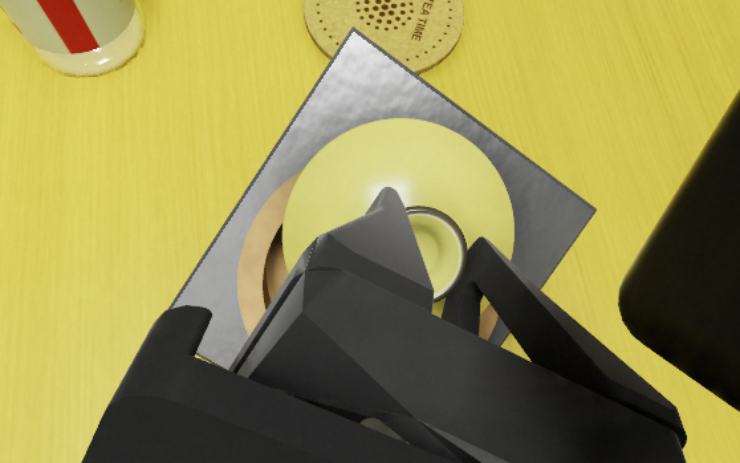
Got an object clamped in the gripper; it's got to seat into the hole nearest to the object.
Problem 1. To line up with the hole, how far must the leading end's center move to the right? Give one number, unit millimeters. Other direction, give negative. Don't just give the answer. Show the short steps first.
Leading end at [400, 237], hole at [375, 285]
Gap along the axis ≈ 12.6 mm
Pushed straight in, it lands at [395, 231]
Its miss has a component of 20.1 px to the right
Scale that way ≈ 2.84 px/mm
Offset = 20.1 / 2.84 = 7.1 mm
Final answer: -7.1
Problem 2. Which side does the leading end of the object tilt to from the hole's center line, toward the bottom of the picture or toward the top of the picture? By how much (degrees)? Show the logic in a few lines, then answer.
Leading end at [400, 237]
10 mm back along its center line: [405, 243]
If it were straight, that would be at [405, 242]
The difference has a component of 0.1 px toward the bottom of the picture
At about 3.17 px/mm, that's 0.1 / 3.17 = 0.0 mm
Its tail end leans asin(0.0 / 10) = 0° that way
Final answer: 0 degrees
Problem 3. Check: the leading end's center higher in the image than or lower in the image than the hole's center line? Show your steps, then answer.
Leading end at [400, 237], hole at [375, 285]
Gap along the axis ≈ 12.6 mm
Pushed straight in, it lands at [395, 231]
Its miss has a component of 53.0 px toward the top of the picture
Scale that way ≈ 2.8 px/mm
Offset = 53.0 / 2.8 = 18.9 mm
Final answer: higher
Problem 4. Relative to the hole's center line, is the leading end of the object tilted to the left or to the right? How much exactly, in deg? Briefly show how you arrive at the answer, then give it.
Leading end at [400, 237]
10 mm back along its center line: [405, 243]
If it were straight, that would be at [405, 242]
The difference has a component of 0.2 px to the left
At about 3.18 px/mm, that's 0.2 / 3.18 = 0.1 mm
Its tail end leans asin(0.1 / 10) = 1° that way, so its leading end points to the right
Final answer: 1 degree right
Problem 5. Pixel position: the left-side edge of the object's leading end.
[282, 240]
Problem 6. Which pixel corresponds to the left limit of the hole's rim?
[262, 289]
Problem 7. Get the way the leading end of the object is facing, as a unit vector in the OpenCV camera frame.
[-0.15, -0.19, 0.97]
